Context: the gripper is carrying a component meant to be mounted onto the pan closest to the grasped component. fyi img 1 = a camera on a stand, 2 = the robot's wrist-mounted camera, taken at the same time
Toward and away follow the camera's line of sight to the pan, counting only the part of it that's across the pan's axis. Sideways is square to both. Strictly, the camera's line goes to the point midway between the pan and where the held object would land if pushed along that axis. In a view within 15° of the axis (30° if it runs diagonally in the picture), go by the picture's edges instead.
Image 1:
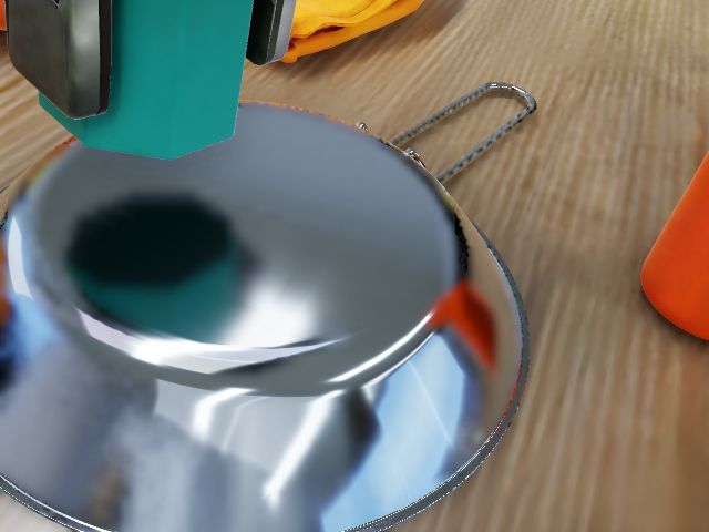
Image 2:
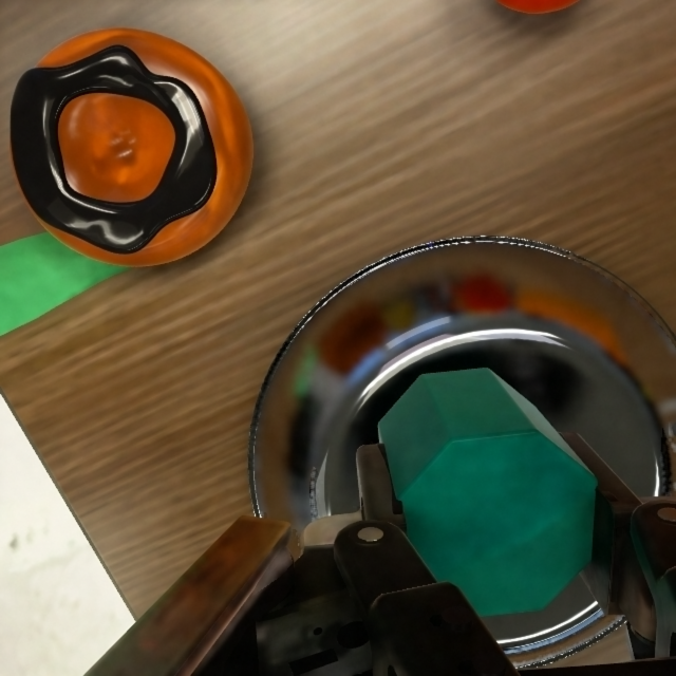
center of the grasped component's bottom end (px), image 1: (144, 102)
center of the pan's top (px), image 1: (247, 208)
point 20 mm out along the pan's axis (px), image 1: (252, 128)
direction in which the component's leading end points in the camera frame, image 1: [-0.22, 0.72, 0.66]
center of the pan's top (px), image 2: (488, 502)
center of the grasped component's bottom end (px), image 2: (458, 444)
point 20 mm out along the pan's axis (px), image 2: (503, 535)
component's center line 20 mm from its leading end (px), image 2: (476, 481)
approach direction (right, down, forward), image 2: [0.02, -0.18, 0.98]
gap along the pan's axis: 17.5 mm
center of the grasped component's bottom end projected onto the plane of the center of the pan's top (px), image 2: (449, 423)
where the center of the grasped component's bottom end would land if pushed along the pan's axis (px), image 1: (147, 172)
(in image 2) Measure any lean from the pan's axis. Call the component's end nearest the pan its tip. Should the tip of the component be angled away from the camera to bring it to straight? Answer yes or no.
yes
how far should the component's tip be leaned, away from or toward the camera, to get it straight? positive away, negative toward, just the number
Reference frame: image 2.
+5°
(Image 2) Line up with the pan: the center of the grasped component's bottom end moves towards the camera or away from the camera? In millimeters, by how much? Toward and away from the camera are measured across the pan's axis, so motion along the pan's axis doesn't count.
24.4 mm away
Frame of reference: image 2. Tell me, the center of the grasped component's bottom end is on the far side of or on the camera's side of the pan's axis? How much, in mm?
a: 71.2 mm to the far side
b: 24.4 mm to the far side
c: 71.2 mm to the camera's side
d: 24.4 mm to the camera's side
d
